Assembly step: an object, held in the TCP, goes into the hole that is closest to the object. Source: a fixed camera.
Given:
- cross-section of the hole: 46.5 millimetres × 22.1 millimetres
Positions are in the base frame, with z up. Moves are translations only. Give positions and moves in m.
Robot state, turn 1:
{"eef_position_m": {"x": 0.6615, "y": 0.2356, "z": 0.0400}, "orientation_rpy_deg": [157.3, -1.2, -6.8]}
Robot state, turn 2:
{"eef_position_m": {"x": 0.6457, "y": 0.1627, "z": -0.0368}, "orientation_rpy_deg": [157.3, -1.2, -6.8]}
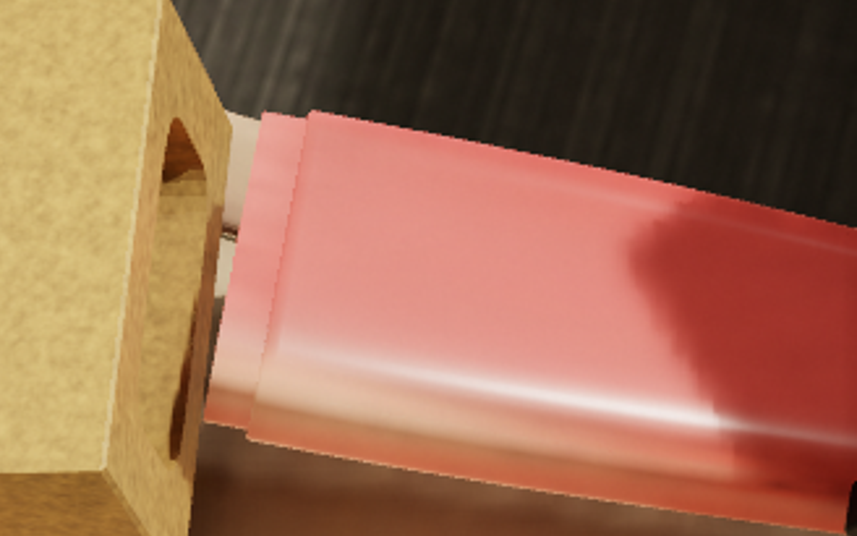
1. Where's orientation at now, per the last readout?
[157.3, -1.2, -6.8]

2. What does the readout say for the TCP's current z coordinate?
-0.0368 m
